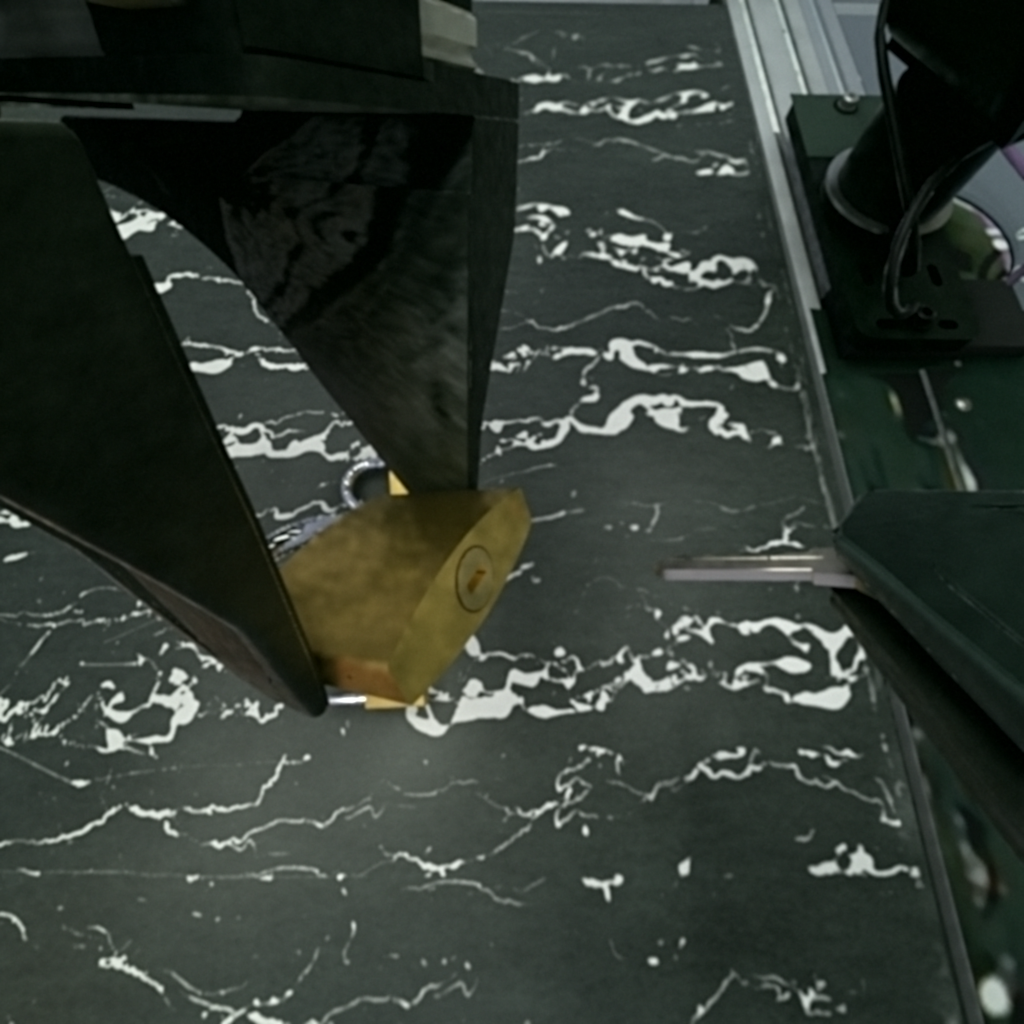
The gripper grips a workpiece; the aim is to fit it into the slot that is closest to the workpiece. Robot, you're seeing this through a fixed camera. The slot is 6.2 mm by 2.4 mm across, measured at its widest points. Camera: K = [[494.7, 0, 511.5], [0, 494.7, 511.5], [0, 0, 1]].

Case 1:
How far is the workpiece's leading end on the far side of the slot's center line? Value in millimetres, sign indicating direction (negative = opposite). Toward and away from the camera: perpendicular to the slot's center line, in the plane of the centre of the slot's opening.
+4.5
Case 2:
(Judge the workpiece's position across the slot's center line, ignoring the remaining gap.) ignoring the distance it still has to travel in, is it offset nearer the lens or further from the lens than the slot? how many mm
further from the lens, 4.5 mm
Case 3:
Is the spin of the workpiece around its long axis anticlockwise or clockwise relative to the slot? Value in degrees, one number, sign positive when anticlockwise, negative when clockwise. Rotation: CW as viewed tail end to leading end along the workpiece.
-11
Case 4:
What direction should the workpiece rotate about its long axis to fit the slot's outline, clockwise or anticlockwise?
Anticlockwise
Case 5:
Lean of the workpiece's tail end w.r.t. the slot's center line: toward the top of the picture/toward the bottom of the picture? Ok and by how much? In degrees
Up, 3°
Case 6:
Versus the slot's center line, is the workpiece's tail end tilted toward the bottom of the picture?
No
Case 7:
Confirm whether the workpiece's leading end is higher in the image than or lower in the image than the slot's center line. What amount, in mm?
Higher, 3.0 mm
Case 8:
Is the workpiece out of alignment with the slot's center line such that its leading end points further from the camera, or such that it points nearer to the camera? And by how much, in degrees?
Nearer, 1°
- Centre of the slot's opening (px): (476, 578)
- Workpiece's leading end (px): (655, 568)
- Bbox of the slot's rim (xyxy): [466, 562, 486, 596]
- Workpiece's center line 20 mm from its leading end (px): (805, 567)
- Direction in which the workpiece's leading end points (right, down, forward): [-0.88, 0.06, 0.47]
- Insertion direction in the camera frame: [-0.87, 0.02, 0.50]
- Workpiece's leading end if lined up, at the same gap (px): (647, 588)
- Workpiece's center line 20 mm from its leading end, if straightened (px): (805, 574)
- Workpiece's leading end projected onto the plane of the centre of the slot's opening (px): (490, 562)
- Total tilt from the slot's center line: 3°
